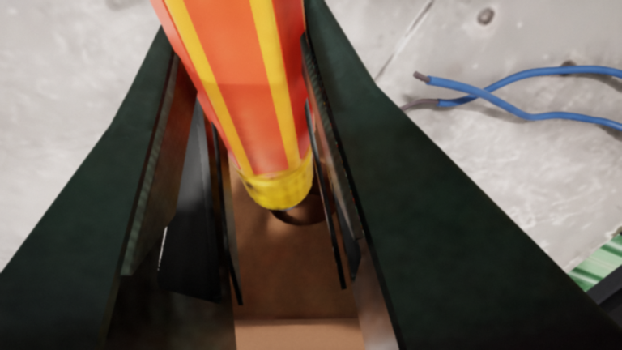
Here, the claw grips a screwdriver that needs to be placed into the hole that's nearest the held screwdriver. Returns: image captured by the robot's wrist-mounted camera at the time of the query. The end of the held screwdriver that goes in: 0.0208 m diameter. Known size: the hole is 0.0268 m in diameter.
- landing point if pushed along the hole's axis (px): x=285, y=199
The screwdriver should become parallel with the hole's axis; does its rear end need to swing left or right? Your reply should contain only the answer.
right
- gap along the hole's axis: 1.2 mm
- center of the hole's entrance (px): x=304, y=190
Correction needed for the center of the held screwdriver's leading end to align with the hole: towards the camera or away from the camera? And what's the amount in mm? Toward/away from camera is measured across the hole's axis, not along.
2.5 mm away
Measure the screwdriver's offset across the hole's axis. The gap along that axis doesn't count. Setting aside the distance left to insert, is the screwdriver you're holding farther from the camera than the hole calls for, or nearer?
Nearer
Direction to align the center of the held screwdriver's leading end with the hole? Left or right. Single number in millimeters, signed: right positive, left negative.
6.5
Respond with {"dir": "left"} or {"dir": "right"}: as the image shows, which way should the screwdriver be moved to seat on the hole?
{"dir": "right"}
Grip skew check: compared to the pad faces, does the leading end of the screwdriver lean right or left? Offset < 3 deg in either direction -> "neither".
neither
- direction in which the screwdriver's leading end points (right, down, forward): [0.07, 0.44, 0.89]
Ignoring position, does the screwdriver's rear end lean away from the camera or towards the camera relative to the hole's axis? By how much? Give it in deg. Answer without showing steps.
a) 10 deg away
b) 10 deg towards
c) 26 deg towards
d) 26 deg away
b
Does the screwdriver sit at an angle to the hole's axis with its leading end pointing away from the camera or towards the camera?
away
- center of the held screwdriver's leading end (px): x=285, y=197
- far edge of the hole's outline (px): x=299, y=159
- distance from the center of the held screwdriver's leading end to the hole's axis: 6.9 mm
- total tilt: 10 deg
